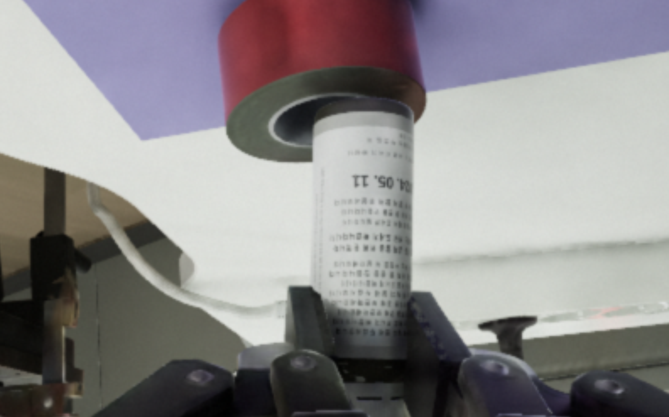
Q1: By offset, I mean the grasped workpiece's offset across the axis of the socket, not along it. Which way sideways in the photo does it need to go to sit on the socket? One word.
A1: left

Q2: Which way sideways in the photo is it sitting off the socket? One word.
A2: right

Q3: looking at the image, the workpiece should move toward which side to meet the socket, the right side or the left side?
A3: the left side

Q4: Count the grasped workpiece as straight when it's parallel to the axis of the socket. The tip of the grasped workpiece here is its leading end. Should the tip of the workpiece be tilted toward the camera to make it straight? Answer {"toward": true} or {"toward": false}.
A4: {"toward": false}

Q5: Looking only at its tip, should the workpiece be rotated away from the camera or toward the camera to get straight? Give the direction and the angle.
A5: Away from the camera, 7.6°

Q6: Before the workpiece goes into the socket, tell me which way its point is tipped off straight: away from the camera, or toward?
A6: Toward

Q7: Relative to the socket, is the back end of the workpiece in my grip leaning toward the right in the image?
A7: No

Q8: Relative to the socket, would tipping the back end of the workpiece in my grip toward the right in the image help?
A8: Yes

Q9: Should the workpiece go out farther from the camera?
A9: Yes
